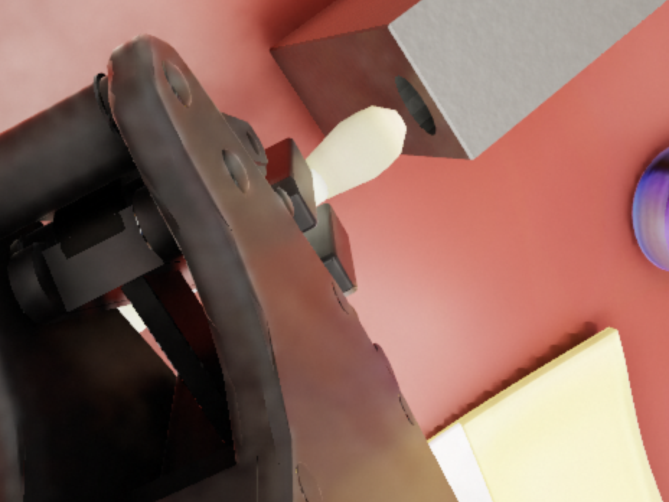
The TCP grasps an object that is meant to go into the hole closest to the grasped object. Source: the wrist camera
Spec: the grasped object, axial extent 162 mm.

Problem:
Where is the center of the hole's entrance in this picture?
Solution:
[415, 105]
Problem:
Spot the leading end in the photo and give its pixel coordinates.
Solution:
[399, 120]
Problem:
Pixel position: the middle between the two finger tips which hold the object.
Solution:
[270, 203]
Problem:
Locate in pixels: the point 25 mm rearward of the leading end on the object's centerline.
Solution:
[278, 206]
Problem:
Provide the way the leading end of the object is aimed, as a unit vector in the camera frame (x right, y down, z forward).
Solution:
[0.81, -0.56, 0.20]
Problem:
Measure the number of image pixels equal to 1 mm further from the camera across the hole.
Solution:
2.3
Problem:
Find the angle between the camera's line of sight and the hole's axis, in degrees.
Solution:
67
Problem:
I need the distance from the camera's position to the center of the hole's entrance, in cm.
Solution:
16.6 cm
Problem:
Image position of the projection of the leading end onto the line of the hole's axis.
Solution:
[399, 118]
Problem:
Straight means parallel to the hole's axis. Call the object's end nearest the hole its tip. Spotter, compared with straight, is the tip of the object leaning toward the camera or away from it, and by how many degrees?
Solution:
Toward the camera, 3°
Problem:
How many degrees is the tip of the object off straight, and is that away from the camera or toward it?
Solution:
3°, toward the camera
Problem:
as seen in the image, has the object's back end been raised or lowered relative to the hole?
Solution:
it's been raised.
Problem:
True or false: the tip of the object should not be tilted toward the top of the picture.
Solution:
False
